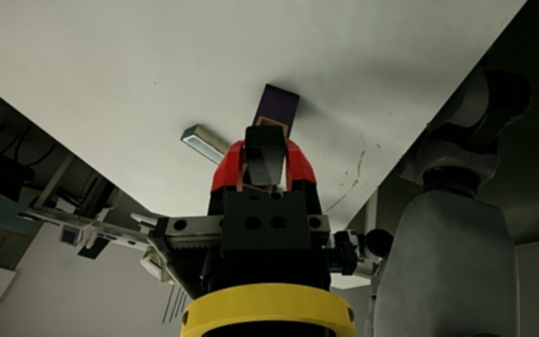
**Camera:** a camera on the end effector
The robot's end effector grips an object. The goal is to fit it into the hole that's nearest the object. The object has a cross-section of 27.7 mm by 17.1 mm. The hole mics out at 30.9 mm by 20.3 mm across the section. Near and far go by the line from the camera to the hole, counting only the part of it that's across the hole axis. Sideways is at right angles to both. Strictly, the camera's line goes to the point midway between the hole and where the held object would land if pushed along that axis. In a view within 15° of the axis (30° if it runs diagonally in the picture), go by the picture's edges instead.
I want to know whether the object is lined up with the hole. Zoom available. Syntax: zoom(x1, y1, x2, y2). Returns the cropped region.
zoom(220, 110, 330, 220)
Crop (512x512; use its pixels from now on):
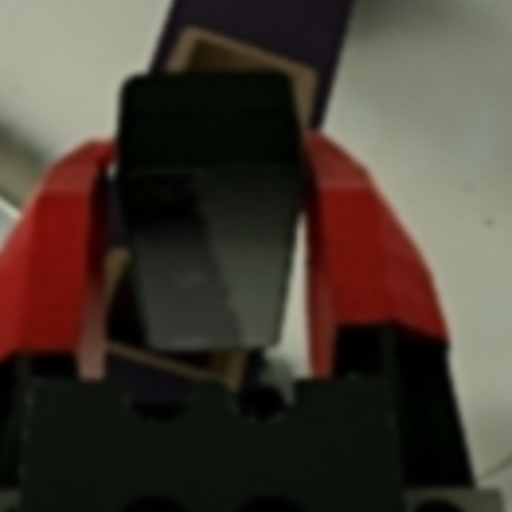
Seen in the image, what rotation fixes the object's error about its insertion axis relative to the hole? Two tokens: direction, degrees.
clockwise 17
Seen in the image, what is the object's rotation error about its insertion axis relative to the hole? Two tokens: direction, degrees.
anticlockwise 17
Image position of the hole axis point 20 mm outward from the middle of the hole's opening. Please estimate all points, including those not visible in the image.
[187, 281]
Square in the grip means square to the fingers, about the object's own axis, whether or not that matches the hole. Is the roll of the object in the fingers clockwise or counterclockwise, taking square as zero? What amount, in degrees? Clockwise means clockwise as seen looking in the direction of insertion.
1° counterclockwise
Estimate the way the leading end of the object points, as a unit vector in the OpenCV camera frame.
[-0.01, 0.34, 0.94]
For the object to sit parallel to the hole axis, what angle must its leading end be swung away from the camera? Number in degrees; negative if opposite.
-9
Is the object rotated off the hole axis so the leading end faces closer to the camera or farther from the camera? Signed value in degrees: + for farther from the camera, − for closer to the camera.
9
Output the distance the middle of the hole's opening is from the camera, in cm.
28.1 cm
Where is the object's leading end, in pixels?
[212, 313]
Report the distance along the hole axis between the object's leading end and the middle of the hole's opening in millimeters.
21 mm
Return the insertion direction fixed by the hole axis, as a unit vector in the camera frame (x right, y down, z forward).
[-0.21, 0.40, 0.89]
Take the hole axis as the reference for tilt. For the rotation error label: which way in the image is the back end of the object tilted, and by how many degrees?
Left, 9°
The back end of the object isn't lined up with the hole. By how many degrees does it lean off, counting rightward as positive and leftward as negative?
-9°
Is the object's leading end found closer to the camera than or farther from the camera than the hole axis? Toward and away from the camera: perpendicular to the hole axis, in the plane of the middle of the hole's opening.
Closer
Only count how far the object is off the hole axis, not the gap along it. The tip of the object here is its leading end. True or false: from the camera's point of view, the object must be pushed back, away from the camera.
True
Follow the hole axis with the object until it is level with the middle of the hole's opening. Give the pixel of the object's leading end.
[193, 349]
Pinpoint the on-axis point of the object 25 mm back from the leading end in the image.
[211, 272]
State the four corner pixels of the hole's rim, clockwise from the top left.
[119, 256], [246, 298], [225, 378], [93, 335]
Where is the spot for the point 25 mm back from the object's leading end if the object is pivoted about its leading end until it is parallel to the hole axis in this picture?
[238, 264]
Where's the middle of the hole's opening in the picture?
[171, 316]
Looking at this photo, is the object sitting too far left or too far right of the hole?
It's sitting too far right.
